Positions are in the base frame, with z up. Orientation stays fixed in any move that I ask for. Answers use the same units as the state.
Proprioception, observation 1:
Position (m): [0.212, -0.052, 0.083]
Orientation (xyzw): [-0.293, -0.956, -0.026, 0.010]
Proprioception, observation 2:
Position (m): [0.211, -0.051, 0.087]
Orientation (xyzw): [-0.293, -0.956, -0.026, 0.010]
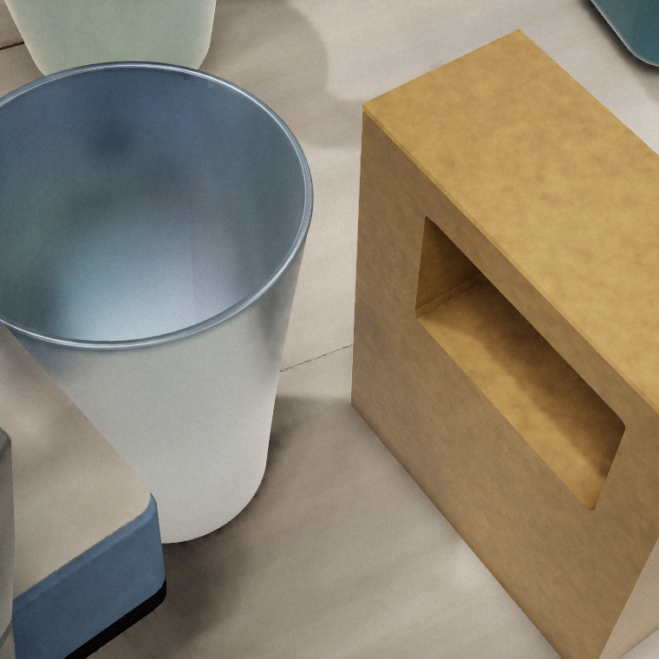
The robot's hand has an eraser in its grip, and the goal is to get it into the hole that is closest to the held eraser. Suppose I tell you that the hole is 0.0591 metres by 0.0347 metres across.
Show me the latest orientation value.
[-0.293, -0.956, -0.026, 0.010]
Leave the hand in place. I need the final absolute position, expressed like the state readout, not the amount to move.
[0.211, -0.051, 0.087]
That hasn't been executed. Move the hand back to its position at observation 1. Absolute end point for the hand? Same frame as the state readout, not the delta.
[0.212, -0.052, 0.083]
